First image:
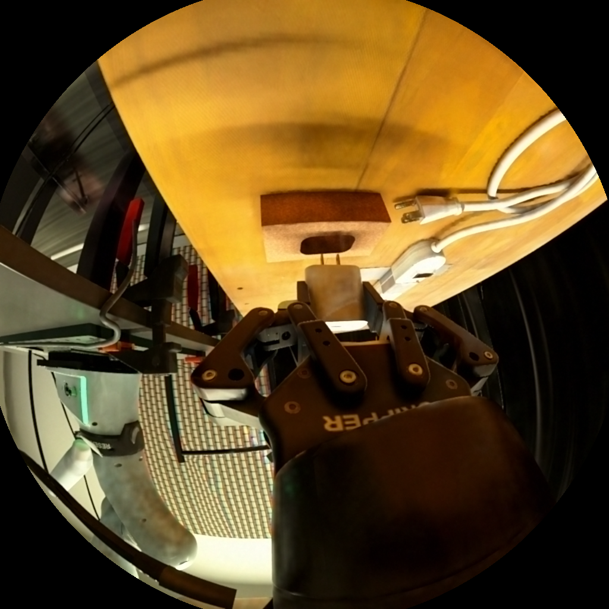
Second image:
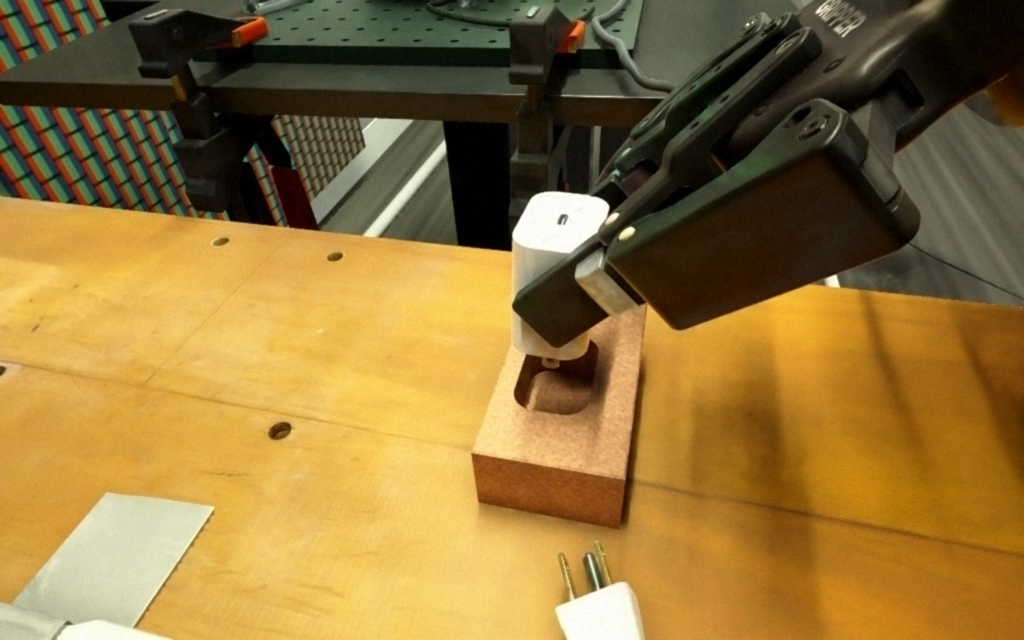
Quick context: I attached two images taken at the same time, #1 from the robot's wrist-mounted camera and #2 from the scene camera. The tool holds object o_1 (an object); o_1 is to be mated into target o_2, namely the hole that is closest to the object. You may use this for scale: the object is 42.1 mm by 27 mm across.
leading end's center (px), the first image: (329, 254)
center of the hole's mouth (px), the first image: (327, 245)
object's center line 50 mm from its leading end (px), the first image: (335, 316)
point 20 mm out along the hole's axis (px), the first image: (331, 267)
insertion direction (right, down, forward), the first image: [-0.13, -0.96, 0.27]
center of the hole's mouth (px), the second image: (557, 370)
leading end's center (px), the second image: (553, 356)
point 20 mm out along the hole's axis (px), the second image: (557, 332)
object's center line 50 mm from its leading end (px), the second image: (561, 240)
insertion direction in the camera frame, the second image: [0.05, 0.76, 0.64]
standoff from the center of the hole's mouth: 7.9 mm
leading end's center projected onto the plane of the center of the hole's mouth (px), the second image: (553, 371)
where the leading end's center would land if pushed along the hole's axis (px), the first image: (327, 246)
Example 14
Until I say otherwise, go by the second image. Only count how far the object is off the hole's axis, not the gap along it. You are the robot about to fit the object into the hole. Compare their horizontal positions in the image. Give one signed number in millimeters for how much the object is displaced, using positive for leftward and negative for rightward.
+1.5 mm
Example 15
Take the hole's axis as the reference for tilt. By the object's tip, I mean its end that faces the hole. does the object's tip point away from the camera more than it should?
no
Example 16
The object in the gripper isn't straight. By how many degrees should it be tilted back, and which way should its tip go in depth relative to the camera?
5°, tip away from the camera
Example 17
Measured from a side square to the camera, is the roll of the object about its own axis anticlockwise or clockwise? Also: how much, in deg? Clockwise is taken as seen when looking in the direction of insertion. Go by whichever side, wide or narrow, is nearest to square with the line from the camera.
clockwise, 9°
